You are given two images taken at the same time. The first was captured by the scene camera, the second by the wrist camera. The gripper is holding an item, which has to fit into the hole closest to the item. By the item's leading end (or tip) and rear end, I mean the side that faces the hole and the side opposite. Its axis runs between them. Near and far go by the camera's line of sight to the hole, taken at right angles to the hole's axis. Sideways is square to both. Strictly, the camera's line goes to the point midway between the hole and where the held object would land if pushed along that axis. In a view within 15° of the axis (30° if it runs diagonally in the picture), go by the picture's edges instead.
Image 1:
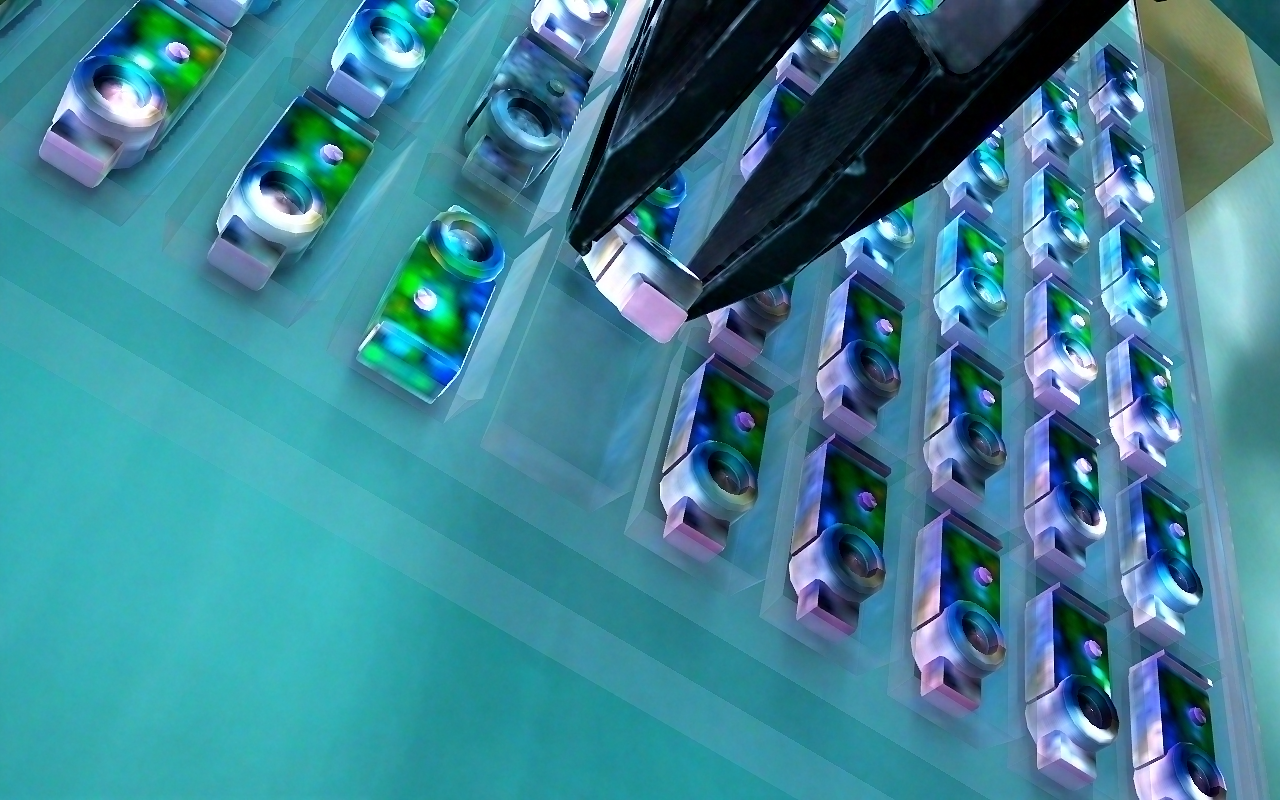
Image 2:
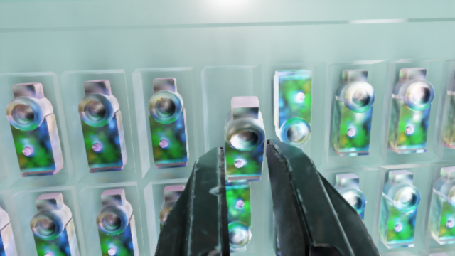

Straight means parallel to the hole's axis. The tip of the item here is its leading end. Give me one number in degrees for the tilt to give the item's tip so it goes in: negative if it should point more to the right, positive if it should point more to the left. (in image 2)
+2°
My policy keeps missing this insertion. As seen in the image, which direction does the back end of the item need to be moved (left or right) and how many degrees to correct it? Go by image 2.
Right, 2 degrees
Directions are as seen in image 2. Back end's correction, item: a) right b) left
a
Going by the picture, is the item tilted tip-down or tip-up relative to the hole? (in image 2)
tip-up
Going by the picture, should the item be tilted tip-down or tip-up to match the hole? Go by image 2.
tip-down
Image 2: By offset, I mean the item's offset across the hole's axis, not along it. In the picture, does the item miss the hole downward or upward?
It misses downward in the picture.
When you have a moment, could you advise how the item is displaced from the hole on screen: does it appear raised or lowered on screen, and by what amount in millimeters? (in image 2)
Lowered, 2 mm
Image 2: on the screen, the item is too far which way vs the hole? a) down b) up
a
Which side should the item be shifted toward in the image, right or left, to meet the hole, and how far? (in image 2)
Left, 2 mm
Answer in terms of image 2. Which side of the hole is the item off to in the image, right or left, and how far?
Right, 2 mm
